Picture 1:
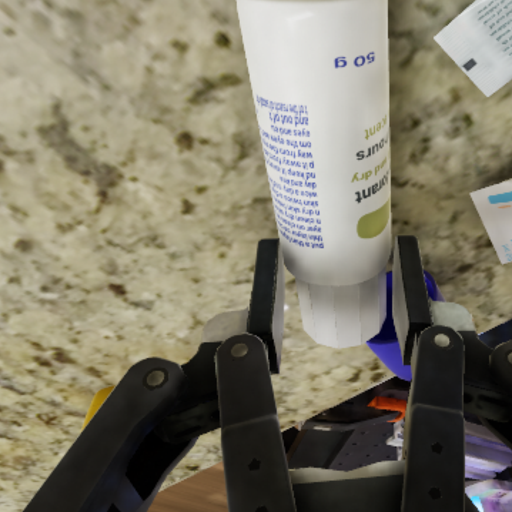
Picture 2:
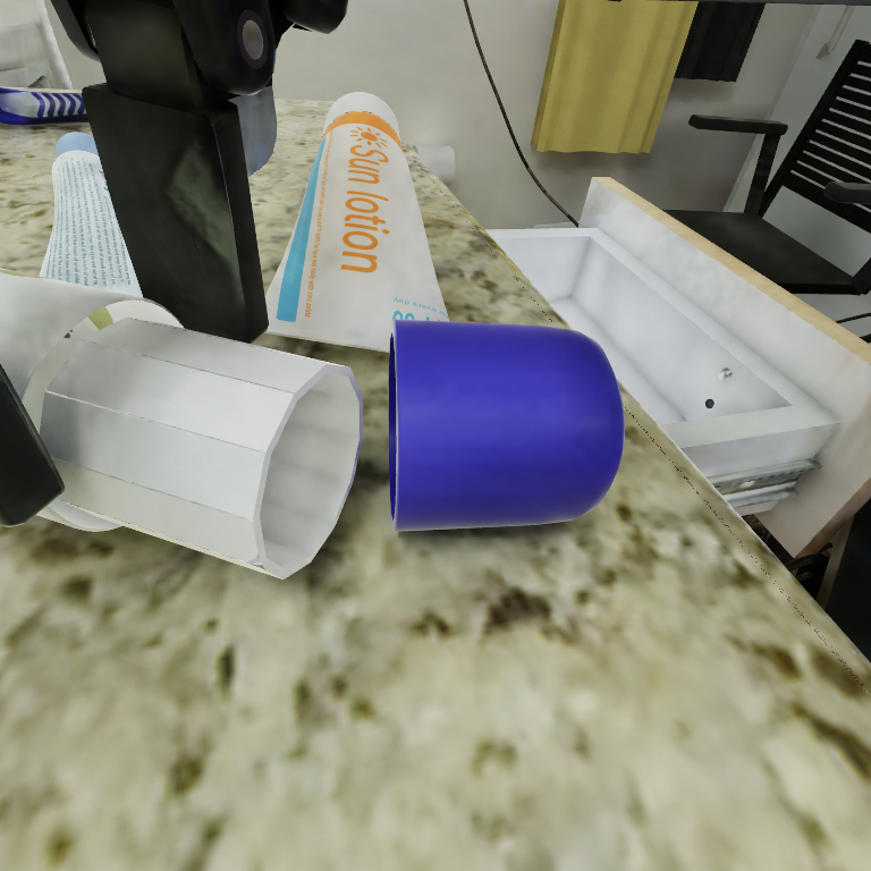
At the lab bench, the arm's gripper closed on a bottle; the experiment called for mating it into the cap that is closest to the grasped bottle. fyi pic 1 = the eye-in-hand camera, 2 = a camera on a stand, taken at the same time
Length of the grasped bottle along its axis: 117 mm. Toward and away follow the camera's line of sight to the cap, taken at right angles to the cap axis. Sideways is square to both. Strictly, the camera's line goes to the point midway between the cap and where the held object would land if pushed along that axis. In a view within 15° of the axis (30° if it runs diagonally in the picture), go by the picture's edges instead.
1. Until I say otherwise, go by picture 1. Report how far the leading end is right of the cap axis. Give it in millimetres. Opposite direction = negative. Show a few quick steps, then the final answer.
Leading end at (344, 314), cap at (394, 303)
Gap along the axis ≈ 11.7 mm
Pushed straight in, it lands at (357, 330)
Its miss has a component of 45.7 px left
Scale that way ≈ 2.5 px/mm
Offset = 45.7 / 2.5 = 18.3 mm
=> -18.3
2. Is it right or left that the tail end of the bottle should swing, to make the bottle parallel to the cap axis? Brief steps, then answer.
Leading end at (344, 314)
50 mm back along its center line: (334, 210)
If it were straight, that would be at (272, 229)
The difference has a component of 60.3 px right
At about 3.13 px/mm, that's 60.3 / 3.13 = 19.3 mm
Its tail end leans asin(19.3 / 50) = 23° that way, so its leading end points left
=> Left
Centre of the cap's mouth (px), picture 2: (392, 426)
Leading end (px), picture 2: (318, 470)
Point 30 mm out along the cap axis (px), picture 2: (221, 426)
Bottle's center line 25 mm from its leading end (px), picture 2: (176, 431)
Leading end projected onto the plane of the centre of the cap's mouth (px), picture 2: (397, 470)
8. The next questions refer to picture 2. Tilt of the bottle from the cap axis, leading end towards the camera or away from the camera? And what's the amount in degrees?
19 degrees towards
